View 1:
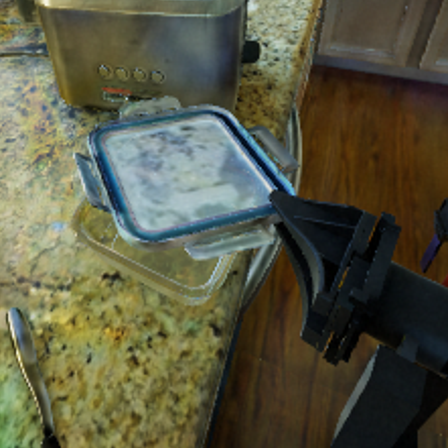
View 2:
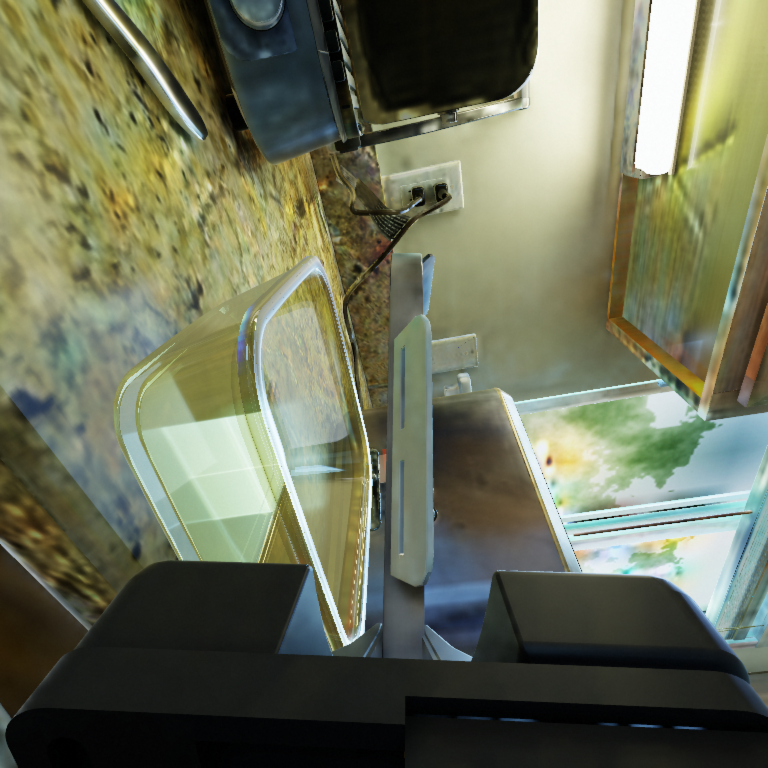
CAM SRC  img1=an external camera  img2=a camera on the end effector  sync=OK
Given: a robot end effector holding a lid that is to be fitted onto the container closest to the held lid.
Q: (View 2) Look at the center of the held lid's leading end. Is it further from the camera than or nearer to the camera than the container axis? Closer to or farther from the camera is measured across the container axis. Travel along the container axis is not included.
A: further
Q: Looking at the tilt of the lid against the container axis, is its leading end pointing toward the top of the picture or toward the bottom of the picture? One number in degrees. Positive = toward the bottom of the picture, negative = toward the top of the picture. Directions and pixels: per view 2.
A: -10
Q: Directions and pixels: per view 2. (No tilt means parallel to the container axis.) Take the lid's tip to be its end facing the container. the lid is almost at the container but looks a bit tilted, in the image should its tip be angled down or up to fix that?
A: its tip should be angled down.
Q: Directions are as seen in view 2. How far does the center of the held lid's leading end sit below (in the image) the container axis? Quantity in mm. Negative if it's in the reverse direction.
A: 24.6
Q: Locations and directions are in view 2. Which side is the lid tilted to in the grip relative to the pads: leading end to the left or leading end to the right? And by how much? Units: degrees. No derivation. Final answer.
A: 90° left
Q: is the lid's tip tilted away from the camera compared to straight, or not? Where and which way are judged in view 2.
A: no
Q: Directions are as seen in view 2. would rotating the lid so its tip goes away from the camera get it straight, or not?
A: yes
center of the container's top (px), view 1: x=167, y=200
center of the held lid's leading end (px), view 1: x=183, y=170
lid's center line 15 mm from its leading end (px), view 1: x=184, y=159
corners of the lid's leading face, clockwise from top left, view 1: x=82, y=133, x=220, y=109, x=307, y=215, x=128, y=259
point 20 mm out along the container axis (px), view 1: x=166, y=188
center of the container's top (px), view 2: x=338, y=430
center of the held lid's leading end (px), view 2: x=392, y=470
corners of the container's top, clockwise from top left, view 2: x=321, y=246, x=373, y=460, x=362, y=696, x=231, y=339
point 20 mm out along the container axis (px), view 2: x=376, y=424
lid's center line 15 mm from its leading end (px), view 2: x=421, y=471
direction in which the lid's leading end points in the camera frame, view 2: [-1.00, -0.01, 0.05]
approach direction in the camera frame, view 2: [-0.98, 0.16, 0.09]
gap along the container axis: 23.8 mm
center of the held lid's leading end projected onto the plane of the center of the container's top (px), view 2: x=348, y=477
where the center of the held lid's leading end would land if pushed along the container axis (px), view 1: x=183, y=185
